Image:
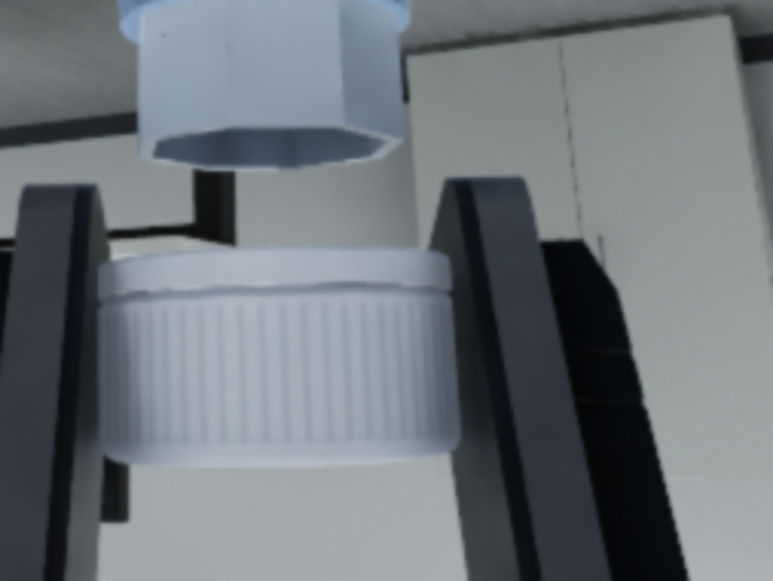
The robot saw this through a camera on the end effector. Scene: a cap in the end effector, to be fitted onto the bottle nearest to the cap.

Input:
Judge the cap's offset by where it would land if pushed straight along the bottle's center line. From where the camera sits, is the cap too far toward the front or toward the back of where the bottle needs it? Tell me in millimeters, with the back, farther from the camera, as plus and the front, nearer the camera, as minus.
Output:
-4 mm
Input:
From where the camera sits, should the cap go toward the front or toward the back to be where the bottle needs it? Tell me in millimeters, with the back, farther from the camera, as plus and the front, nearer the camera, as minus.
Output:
+4 mm
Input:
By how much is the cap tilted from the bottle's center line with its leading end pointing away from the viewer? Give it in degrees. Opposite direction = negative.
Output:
0
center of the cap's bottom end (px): [272, 262]
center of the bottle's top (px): [268, 149]
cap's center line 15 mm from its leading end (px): [278, 432]
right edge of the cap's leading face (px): [447, 257]
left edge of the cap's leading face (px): [99, 267]
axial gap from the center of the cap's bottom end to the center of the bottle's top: 11 mm
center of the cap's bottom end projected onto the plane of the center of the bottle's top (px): [268, 142]
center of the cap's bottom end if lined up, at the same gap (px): [272, 266]
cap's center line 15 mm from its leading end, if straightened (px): [278, 432]
